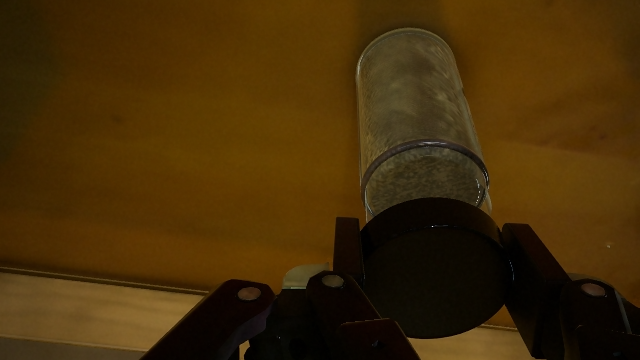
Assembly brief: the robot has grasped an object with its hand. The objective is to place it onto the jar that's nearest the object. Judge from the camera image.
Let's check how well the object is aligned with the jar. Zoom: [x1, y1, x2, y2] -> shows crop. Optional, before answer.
[290, 130, 520, 360]
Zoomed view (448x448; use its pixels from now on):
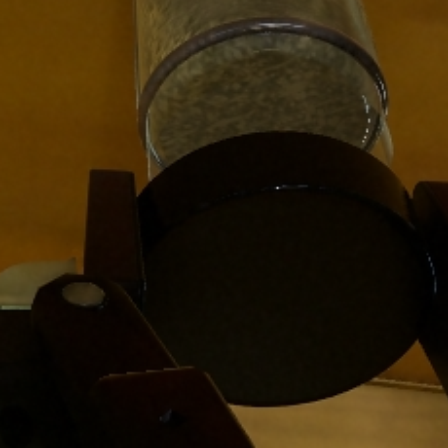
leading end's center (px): (266, 247)
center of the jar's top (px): (269, 167)
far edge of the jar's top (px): (280, 244)
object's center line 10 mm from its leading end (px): (275, 295)
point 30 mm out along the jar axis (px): (292, 316)
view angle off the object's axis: 44 deg
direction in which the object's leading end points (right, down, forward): [0.02, -0.58, 0.82]
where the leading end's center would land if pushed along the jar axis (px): (253, 154)
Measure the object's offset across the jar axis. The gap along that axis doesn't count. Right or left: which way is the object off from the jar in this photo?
It's off to the left.
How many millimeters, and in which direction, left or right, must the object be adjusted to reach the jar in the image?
2.3 mm, right
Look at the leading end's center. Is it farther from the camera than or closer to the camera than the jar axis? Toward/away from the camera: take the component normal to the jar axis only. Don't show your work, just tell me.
closer
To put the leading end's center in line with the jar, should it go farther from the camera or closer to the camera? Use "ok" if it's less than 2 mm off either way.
farther
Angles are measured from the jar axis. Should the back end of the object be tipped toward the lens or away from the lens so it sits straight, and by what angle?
Away from the lens, 7°
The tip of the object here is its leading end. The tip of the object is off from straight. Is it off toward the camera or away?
away
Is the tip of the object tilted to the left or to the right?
The tip is tilted to the left.
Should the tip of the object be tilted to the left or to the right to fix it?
The tip should be tilted to the right.
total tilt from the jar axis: 8 deg
